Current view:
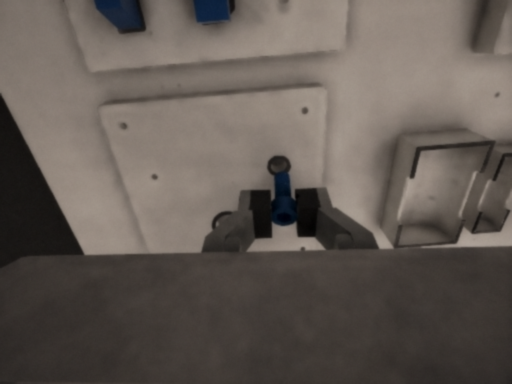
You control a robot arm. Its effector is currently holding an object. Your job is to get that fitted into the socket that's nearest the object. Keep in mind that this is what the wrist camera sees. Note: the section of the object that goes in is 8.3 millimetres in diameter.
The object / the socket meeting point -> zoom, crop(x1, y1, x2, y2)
crop(240, 130, 340, 230)
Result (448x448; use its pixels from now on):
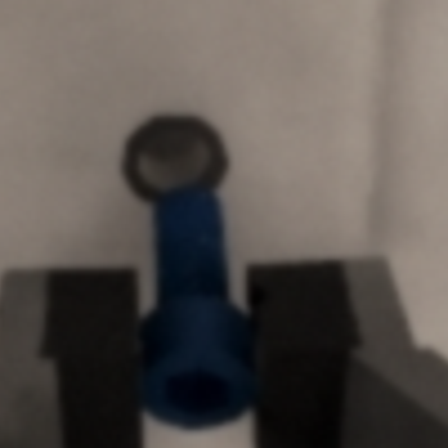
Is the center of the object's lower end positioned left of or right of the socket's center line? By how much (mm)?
0 mm
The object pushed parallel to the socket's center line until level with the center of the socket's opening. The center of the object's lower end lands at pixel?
(182, 188)
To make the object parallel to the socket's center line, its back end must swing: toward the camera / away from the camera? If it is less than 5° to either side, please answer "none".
toward
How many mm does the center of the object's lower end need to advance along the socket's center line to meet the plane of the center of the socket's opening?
5 mm
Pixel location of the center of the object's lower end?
(187, 208)
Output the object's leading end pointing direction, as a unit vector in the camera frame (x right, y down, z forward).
[0.03, -0.70, 0.71]
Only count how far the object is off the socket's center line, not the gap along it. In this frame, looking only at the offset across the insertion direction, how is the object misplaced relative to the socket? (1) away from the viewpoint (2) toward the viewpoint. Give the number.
1
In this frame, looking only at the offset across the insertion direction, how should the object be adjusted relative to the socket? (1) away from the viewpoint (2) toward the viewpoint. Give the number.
2
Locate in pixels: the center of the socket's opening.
(174, 162)
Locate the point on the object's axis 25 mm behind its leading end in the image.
(195, 365)
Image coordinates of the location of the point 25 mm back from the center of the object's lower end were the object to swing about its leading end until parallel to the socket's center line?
(214, 318)
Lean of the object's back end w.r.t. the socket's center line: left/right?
left
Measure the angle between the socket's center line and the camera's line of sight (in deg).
25°
